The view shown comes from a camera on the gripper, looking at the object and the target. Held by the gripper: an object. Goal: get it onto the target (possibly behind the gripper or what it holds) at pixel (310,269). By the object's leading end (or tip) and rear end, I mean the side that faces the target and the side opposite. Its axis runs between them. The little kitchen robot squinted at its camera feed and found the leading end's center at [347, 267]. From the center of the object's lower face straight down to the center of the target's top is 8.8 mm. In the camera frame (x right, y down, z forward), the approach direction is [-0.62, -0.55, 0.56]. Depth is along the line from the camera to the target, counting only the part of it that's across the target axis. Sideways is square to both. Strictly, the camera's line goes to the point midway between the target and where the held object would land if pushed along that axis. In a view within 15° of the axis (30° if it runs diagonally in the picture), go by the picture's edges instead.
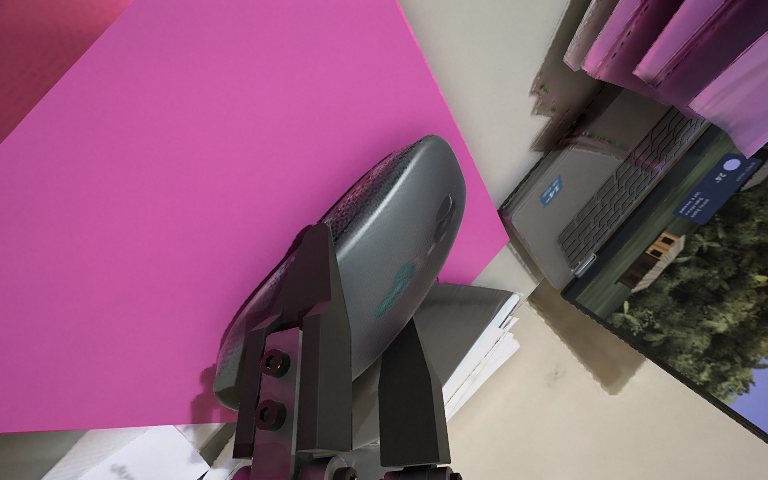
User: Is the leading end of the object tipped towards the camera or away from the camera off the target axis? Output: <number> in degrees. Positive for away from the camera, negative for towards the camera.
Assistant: 6.1
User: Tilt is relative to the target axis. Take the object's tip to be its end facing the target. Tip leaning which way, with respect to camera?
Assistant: Away from the camera.
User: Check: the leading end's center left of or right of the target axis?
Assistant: Right
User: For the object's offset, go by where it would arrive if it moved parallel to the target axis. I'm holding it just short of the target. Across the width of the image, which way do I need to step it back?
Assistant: To the left.
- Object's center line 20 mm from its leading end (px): [381, 297]
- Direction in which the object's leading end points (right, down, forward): [-0.62, -0.46, 0.63]
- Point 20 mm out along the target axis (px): [341, 304]
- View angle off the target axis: 51.7°
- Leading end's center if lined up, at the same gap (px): [323, 283]
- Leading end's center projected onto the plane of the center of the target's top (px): [333, 253]
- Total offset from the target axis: 10.4 mm
